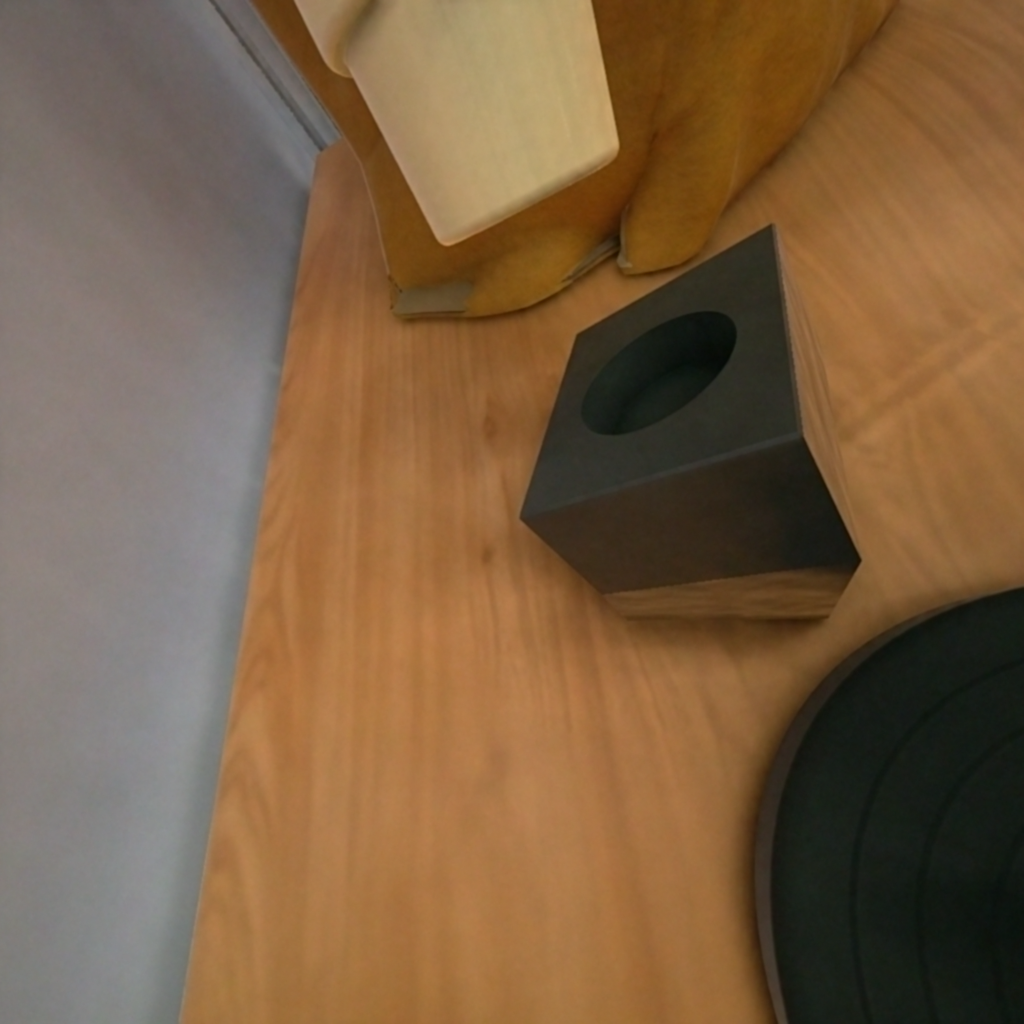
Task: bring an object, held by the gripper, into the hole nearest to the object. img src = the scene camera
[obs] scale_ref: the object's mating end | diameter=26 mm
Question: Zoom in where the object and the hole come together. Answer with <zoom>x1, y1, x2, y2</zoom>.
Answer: <zoom>270, 0, 880, 610</zoom>
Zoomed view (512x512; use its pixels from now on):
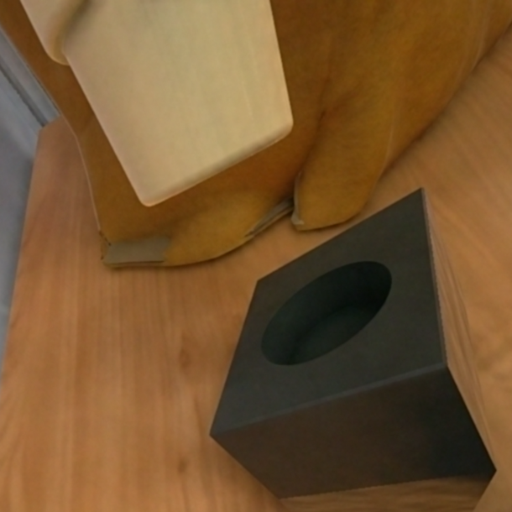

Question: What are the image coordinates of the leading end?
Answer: [215, 172]

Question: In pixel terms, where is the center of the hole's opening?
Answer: [319, 312]

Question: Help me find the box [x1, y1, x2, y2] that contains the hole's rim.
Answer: [261, 261, 391, 365]

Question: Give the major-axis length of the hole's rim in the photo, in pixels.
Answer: 152 px

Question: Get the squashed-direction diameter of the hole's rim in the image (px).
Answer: 69 px

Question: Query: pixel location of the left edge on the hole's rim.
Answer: [262, 352]

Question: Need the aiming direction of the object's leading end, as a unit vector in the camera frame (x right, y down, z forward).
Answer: [0.40, 0.76, 0.51]

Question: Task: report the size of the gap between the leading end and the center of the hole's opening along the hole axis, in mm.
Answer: 32 mm

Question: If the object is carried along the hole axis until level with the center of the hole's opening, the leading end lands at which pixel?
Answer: [315, 320]

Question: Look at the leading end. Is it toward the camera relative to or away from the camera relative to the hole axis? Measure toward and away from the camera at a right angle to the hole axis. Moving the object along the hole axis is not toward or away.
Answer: toward

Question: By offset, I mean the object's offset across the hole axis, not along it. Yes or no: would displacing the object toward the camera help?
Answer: No

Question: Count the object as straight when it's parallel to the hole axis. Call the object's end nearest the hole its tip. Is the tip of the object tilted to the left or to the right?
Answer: The tip is tilted to the left.

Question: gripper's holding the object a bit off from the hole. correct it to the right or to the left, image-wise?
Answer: to the right

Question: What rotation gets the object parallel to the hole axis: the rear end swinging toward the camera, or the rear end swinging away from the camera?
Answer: toward

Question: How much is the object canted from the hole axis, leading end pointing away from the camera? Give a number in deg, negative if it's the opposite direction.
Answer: -6.7

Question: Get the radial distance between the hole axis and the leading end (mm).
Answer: 2 mm
